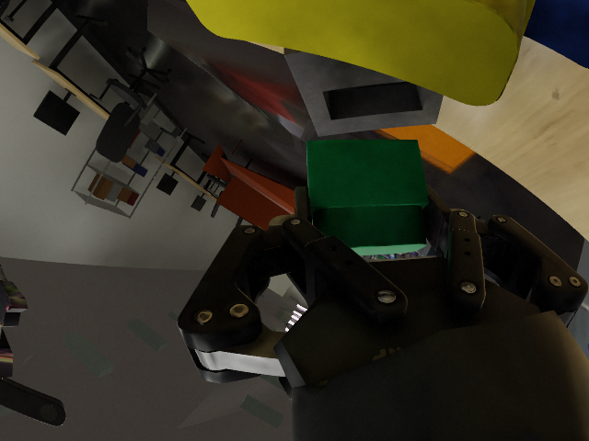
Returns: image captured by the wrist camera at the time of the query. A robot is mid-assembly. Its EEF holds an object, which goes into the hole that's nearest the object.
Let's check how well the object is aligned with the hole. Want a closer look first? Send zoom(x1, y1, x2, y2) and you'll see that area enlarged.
zoom(210, 30, 460, 280)
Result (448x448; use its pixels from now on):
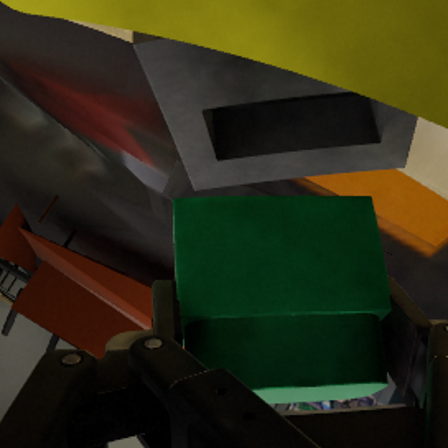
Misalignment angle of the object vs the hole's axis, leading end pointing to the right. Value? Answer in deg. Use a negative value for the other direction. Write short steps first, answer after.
Leading end at (268, 219)
50 mm back along its center line: (285, 368)
If it were straight, that would be at (283, 369)
The difference has a component of 1.4 px to the right
At about 3.31 px/mm, that's 1.4 / 3.31 = 0.4 mm
Its tail end leans asin(0.4 / 50) = 0° that way
Final answer: 0
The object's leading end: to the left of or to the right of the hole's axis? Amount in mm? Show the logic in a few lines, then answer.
Leading end at (268, 219), hole at (298, 125)
Gap along the axis ≈ 37.3 mm
Pushed straight in, it lands at (256, 128)
Its miss has a component of 41.6 px to the left
Scale that way ≈ 2.76 px/mm
Offset = 41.6 / 2.76 = 15.1 mm
Final answer: Left, 15.1 mm
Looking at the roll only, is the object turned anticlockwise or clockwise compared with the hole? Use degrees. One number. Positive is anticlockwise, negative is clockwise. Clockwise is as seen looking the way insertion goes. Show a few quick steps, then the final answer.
Across its leading end, its midline runs from (173, 222) to (358, 218)
Matched to the hole, that would run from (175, 231) to (362, 209)
So it's rolled about 13° clockwise
Final answer: -13
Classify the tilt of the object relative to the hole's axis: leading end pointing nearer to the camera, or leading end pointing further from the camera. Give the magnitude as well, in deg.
Further, 1 degree
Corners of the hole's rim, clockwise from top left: (201, 110), (389, 88), (381, 143), (217, 161)
